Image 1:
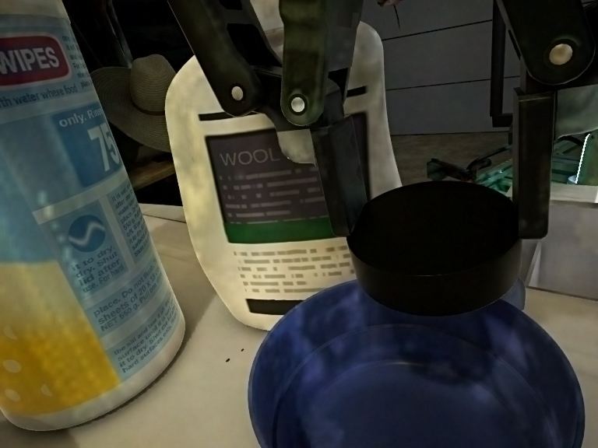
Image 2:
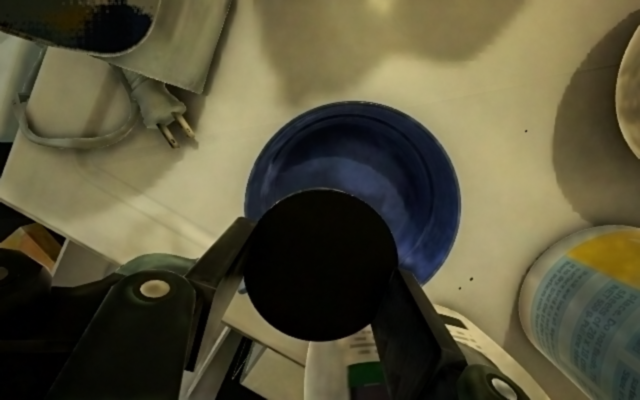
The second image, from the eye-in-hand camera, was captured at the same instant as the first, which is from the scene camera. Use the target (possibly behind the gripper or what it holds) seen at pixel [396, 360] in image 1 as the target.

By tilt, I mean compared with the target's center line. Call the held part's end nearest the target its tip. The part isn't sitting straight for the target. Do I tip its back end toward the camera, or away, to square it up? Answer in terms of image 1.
Away
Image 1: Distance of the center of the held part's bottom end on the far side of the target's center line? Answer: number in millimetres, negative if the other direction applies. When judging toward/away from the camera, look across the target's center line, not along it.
+7
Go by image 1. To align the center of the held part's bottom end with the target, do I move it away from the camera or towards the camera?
towards
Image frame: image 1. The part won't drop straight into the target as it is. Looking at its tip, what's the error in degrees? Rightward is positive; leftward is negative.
+4°
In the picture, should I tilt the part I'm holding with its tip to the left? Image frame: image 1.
Yes
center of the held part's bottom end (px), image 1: [431, 258]
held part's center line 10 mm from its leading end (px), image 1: [428, 233]
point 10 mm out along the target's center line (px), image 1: [394, 338]
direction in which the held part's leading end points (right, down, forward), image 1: [0.27, 0.82, 0.51]
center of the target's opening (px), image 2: [350, 215]
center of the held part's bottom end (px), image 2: [319, 254]
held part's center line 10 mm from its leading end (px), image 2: [321, 263]
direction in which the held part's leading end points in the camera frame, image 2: [-0.05, -0.09, 0.99]
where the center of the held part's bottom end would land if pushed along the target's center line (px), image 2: [321, 225]
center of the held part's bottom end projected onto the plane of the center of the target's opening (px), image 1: [435, 345]
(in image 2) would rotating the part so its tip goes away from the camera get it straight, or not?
no
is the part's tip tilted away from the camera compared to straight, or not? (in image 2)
yes
